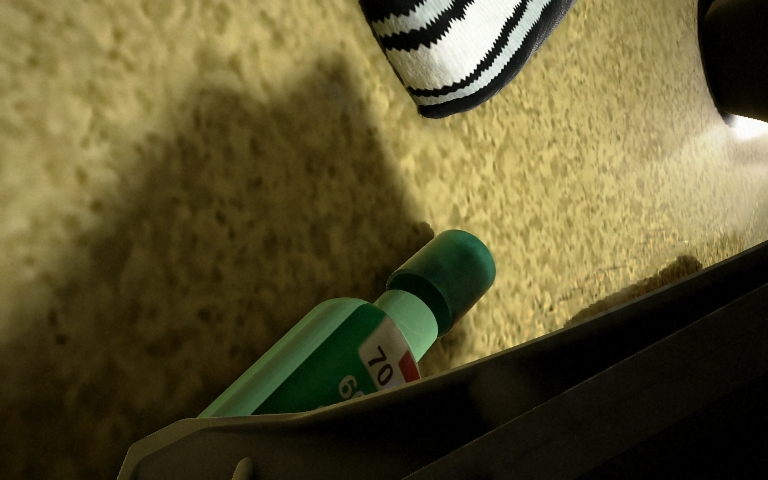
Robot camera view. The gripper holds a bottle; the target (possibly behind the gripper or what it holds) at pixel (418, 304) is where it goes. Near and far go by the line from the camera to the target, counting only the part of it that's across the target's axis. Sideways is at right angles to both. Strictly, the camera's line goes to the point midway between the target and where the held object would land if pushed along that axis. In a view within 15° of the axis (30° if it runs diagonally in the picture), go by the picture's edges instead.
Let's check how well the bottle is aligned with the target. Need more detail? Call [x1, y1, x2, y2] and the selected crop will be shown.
[240, 200, 450, 410]
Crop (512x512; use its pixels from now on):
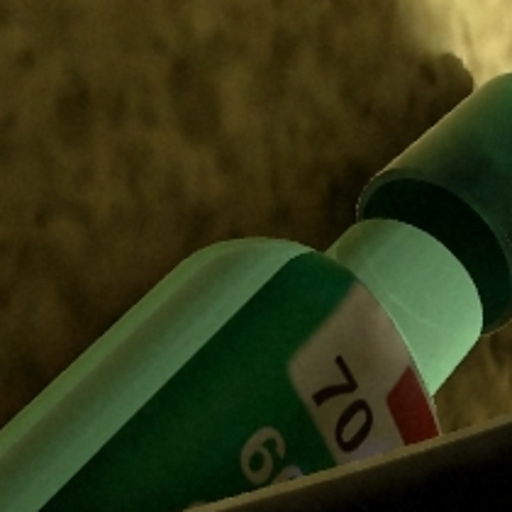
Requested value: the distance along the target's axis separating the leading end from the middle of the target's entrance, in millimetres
4.8
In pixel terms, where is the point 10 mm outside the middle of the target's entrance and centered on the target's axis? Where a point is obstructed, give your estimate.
(384, 303)
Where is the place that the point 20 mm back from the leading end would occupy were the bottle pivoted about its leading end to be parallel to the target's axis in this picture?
(300, 393)
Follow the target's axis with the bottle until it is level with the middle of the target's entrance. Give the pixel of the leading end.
(431, 267)
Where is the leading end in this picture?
(407, 290)
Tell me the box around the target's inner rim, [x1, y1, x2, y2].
[362, 179, 510, 329]
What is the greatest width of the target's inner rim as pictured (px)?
178
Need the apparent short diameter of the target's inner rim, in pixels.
115
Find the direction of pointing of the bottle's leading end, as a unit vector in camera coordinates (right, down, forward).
[0.53, -0.49, 0.69]
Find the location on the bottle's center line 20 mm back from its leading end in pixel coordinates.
(309, 399)
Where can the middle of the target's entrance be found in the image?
(434, 255)
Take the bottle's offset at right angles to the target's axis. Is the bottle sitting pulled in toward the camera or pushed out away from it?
Pushed out away from the camera, 1.9 mm.
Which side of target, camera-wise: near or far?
Far.
